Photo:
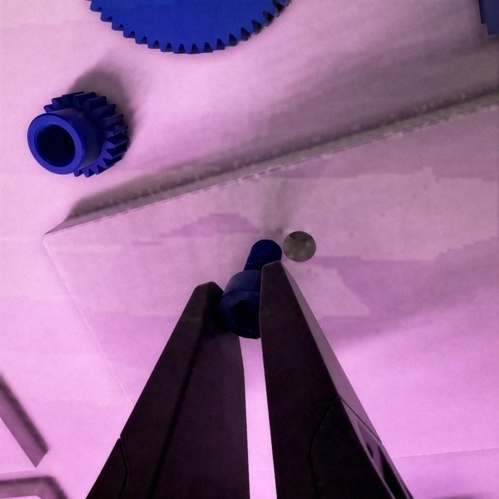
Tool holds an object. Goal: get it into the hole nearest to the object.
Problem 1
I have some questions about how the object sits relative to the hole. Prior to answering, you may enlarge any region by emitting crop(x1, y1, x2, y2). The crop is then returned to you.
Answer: crop(190, 200, 340, 350)
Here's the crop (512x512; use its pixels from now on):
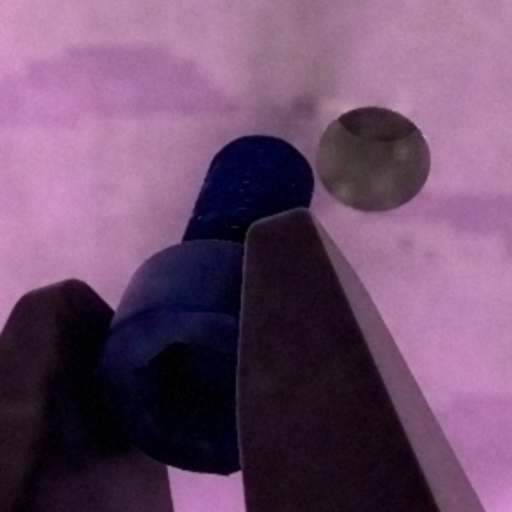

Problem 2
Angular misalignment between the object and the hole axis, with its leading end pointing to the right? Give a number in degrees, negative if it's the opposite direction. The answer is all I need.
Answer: 1

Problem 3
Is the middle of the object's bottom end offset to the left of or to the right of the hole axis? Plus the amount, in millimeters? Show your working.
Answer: Leading end at (261,179), hole at (372,160)
Gap along the axis ≈ 5.3 mm
Pushed straight in, it lands at (269,151)
Its miss has a component of 102.5 px to the left
Scale that way ≈ 12.47 px/mm
Offset = 102.5 / 12.47 = 8.2 mm
So: 8.2 mm left

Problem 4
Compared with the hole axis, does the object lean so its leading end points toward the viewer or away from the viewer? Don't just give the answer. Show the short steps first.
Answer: If it were straight, the object would be seen about 26° from end-on
It's seen about 29° from end-on
Its back end leans 29 - 26 = 3° away from the viewer, so its leading end points toward the viewer
So: Toward
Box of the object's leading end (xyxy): [209, 131, 315, 226]
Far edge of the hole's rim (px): (361,210)
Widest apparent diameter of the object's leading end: 107 px
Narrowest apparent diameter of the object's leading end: 92 px
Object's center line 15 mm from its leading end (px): (228,278)
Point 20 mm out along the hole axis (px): (357,281)
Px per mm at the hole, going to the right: 12.6
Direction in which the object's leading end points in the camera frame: [0.19, -0.45, 0.87]
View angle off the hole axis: 24°
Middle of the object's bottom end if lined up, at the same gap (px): (368,189)
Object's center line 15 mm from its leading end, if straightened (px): (235,272)
